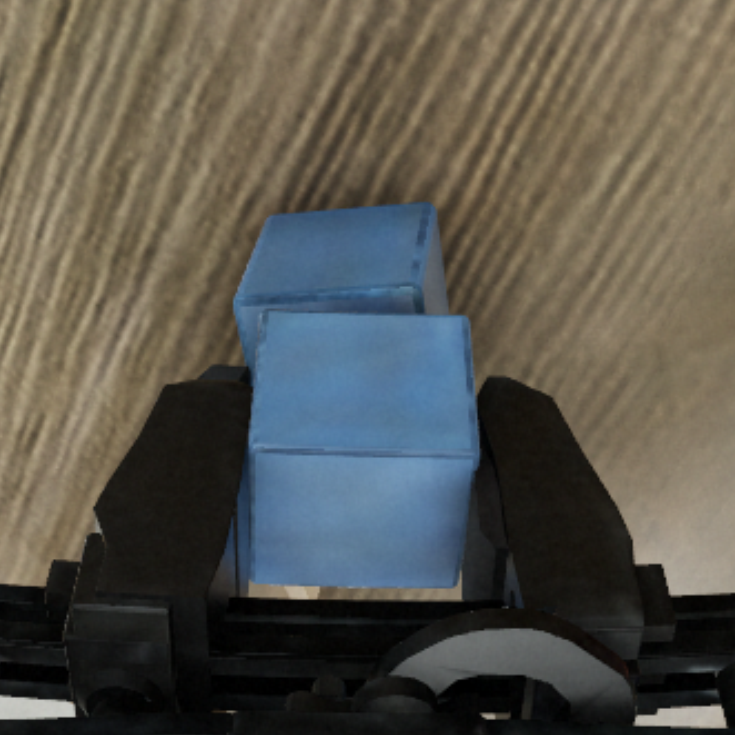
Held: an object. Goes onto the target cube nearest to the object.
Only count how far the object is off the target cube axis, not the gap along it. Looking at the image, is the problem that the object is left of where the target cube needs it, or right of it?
It's right of it.

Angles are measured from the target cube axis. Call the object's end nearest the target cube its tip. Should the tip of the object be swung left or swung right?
It should be swung right.

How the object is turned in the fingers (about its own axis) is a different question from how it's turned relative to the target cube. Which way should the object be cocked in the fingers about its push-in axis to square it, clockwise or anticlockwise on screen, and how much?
anticlockwise, 2°

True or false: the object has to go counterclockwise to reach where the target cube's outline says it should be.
True.

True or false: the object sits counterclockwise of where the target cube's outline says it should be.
False.

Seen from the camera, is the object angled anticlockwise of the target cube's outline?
No

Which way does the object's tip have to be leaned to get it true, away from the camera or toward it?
Away

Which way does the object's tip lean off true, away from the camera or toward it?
Toward

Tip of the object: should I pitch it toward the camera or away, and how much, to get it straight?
Away, 10°

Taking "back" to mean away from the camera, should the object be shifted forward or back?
back

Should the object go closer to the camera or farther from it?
Farther

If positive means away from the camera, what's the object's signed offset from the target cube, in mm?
-5 mm
